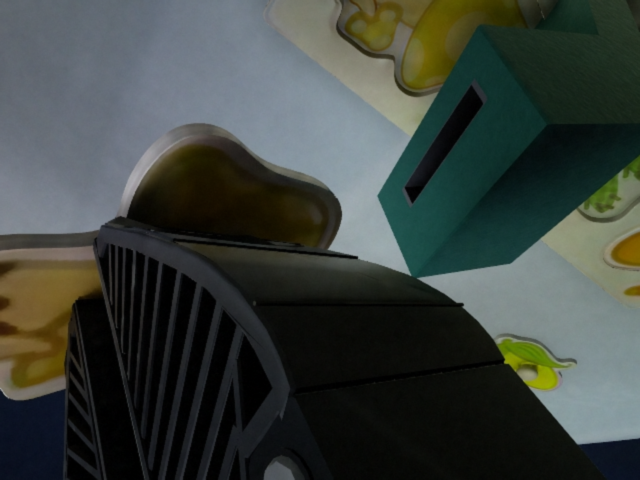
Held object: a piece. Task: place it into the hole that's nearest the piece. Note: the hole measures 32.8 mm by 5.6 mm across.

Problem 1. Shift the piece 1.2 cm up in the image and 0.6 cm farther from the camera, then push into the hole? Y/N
No. Tilt the piece's back end 15° up in the image and 3° farther from the camera, pivoting on its leading end. Roll it 12° clockwise, as seen from its back end. Then make that move, and slide it straight in.
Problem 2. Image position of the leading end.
[338, 214]
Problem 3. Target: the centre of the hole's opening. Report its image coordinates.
[438, 150]
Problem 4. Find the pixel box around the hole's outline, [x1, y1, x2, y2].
[404, 84, 483, 204]
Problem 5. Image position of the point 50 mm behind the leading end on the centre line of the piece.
[67, 319]
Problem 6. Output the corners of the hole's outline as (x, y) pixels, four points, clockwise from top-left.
[471, 84], [483, 103], [412, 204], [404, 186]
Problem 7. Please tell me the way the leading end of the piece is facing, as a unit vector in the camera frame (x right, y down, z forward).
[0.86, -0.35, 0.37]
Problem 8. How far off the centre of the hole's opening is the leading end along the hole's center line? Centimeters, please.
2.8 cm
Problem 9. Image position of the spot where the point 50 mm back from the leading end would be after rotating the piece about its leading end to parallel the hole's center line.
[47, 239]
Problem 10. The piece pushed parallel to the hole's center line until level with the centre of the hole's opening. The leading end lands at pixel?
[456, 204]
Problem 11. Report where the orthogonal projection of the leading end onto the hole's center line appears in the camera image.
[323, 154]
